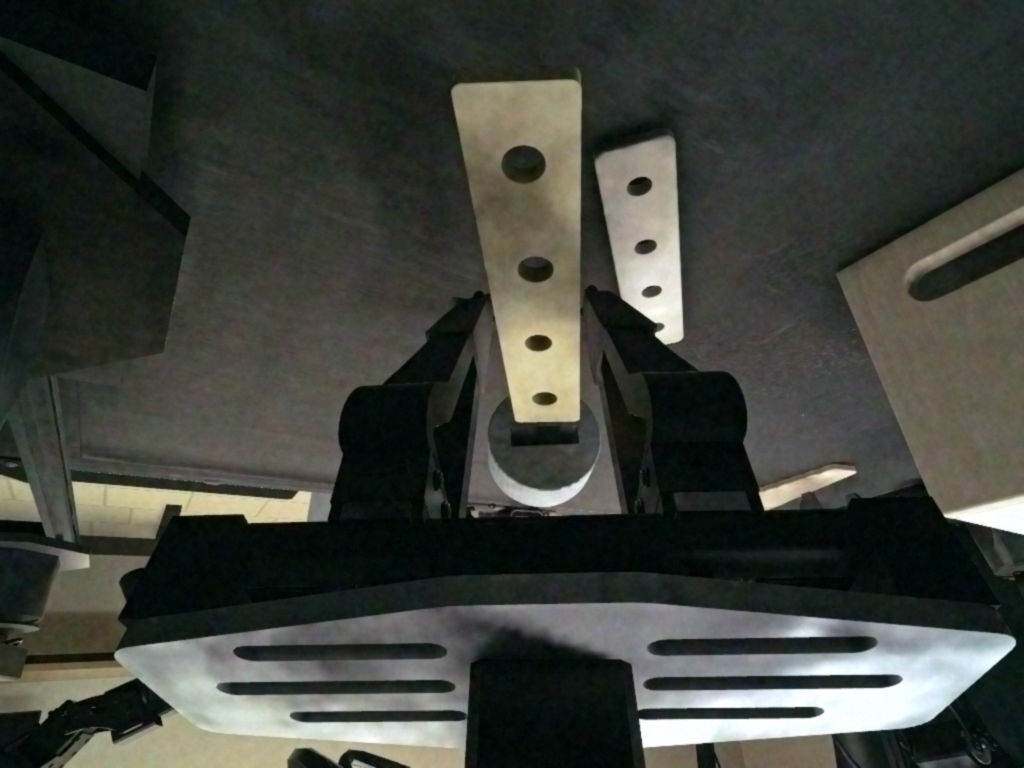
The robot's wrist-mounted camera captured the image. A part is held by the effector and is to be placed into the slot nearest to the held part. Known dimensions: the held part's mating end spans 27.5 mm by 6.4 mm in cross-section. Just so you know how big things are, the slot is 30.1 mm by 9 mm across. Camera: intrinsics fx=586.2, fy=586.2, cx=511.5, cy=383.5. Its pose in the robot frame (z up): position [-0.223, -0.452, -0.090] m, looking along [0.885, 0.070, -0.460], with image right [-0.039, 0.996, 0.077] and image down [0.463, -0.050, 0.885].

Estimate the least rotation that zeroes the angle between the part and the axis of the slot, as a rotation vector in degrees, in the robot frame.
[0, 6, -7]

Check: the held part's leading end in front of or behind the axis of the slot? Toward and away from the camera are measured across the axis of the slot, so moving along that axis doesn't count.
behind

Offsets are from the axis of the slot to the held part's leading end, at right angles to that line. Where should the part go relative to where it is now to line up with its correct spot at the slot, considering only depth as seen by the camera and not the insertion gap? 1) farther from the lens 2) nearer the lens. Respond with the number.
2

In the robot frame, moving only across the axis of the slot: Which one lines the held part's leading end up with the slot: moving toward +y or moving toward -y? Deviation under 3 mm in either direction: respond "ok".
ok

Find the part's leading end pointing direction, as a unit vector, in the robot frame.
[0.99, 0.12, 0.11]

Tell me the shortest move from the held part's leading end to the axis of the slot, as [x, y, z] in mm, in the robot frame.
[0.0, -0.6, 3.8]

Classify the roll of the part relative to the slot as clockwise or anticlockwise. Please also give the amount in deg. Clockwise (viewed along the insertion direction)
clockwise, 4.3 deg

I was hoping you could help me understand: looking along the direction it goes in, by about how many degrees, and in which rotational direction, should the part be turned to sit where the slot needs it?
4.3° counterclockwise

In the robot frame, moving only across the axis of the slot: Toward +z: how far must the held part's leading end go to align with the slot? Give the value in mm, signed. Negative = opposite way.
3.8

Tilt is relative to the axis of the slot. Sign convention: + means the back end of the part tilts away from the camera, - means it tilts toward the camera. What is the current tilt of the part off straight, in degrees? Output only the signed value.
+3.8

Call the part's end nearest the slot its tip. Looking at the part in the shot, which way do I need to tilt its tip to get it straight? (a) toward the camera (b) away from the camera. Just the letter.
b

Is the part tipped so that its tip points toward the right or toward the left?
Its tip points toward the right.

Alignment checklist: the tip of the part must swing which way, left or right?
left
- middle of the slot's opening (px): [544, 435]
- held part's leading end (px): [547, 416]
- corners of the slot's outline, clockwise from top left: [510, 427], [577, 424], [579, 443], [511, 446]
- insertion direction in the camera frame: [-0.04, 0.46, 0.89]
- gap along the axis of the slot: 12.3 mm
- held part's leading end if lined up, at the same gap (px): [547, 424]
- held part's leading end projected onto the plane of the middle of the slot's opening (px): [545, 427]
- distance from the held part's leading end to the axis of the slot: 3.9 mm
